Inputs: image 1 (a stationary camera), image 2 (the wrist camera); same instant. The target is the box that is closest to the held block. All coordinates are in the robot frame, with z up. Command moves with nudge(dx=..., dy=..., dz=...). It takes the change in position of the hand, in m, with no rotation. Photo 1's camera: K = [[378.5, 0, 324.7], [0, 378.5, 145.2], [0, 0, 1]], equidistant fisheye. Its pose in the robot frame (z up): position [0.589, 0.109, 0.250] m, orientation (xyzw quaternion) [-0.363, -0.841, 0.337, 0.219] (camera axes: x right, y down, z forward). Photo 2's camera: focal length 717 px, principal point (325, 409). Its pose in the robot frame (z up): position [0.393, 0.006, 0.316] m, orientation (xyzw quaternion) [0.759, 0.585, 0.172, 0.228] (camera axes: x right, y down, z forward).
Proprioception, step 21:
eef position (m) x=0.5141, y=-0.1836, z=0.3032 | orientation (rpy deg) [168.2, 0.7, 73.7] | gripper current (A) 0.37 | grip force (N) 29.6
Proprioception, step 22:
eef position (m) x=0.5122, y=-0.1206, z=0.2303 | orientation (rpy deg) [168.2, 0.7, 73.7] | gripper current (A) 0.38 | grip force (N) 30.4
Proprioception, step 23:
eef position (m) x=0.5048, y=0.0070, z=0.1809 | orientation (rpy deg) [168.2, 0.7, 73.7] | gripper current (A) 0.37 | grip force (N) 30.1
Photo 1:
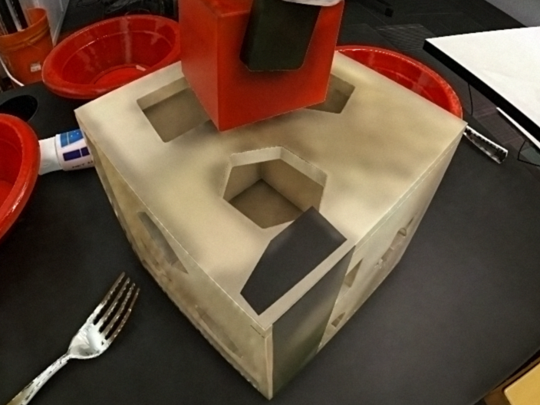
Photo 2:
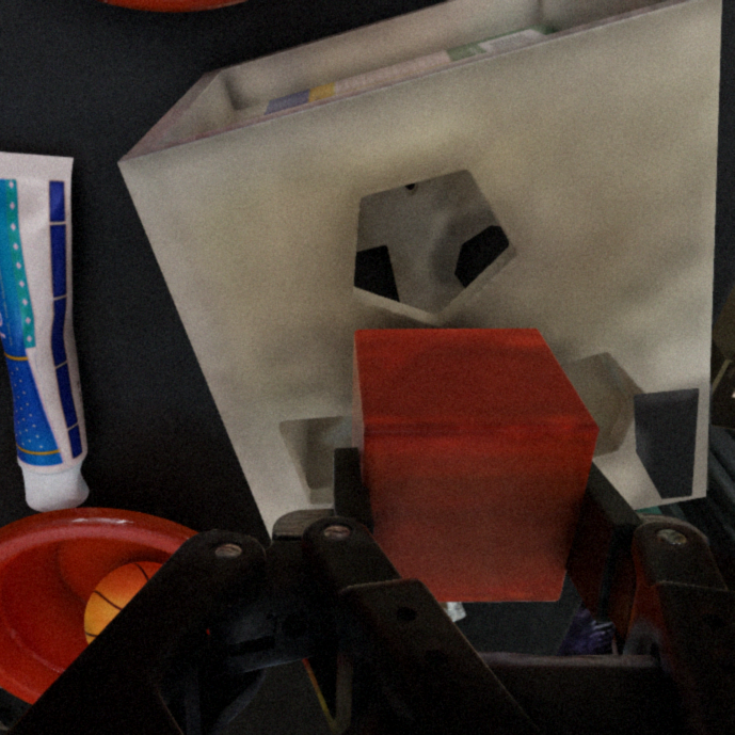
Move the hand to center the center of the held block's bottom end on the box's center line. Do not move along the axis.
nudge(dx=-0.0072, dy=0.0071, dz=0.0000)

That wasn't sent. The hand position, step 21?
x=0.5141, y=-0.1836, z=0.3032

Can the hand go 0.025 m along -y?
nudge(dx=0.0000, dy=-0.0250, dz=0.0000)
